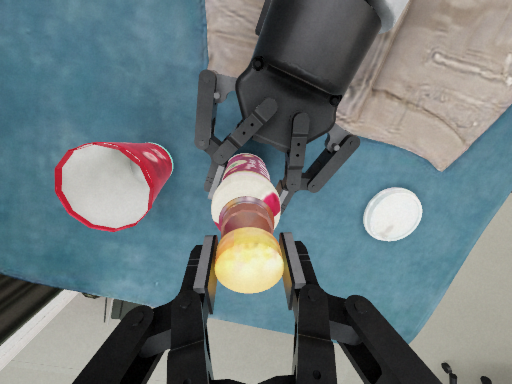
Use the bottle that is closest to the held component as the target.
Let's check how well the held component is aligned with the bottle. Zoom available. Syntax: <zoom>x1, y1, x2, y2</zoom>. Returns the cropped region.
<zoom>190, 180, 330, 320</zoom>
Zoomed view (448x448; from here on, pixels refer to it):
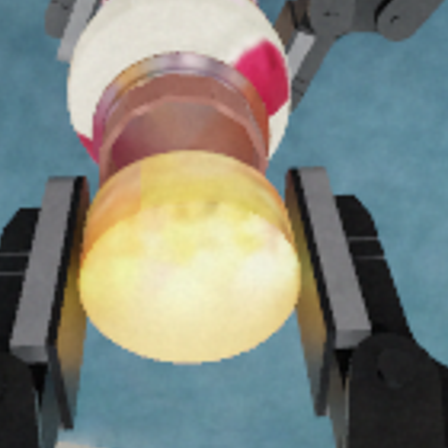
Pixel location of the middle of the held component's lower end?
[186, 228]
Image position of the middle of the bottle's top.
[183, 173]
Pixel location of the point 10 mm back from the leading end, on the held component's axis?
[187, 265]
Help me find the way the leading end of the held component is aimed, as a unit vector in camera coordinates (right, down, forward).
[-0.05, -0.43, 0.90]
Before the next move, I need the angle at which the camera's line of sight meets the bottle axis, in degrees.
28°
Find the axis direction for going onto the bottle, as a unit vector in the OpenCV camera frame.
[-0.06, -0.30, 0.95]
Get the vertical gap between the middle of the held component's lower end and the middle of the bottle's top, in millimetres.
4.4 mm
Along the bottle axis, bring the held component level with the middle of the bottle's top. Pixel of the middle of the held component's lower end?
[185, 216]
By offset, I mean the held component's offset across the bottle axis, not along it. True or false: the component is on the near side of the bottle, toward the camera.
False
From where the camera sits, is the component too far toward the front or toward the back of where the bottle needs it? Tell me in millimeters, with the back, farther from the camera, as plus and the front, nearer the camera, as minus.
+9.4 mm
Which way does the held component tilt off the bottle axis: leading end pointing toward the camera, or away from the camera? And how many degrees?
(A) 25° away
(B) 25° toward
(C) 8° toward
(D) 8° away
C
